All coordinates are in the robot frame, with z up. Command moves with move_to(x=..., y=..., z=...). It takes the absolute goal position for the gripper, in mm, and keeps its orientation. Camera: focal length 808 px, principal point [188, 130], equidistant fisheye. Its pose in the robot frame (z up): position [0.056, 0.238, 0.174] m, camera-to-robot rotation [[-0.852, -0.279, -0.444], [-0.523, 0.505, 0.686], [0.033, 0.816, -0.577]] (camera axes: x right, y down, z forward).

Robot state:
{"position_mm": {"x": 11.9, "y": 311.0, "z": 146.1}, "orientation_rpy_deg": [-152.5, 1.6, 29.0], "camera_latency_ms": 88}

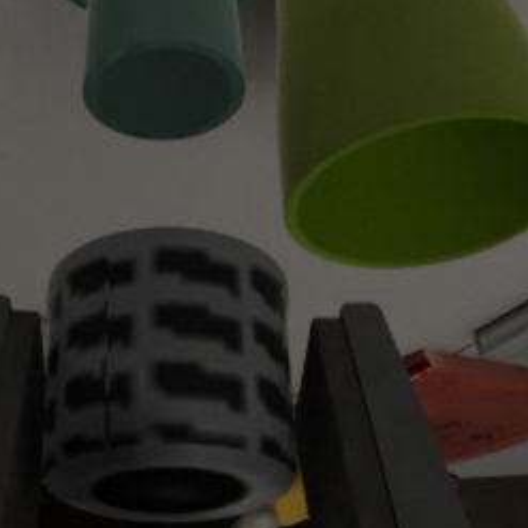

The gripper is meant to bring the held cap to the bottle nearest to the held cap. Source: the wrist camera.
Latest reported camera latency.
88 ms
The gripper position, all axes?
{"x": 11.9, "y": 311.0, "z": 146.1}
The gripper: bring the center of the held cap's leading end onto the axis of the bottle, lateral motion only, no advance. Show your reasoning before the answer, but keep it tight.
Now at {"x": 11.9, "y": 311.0, "z": 146.1}
Move by {"x": 3.5, "y": -5.9, "z": 0.0}
x: 11.9 + 3.5 = 15.4
y: 311.0 - 5.9 = 305.1
z: 146.1 + 0.0 = 146.1
=> move_to(x=15.4, y=305.1, z=146.1)
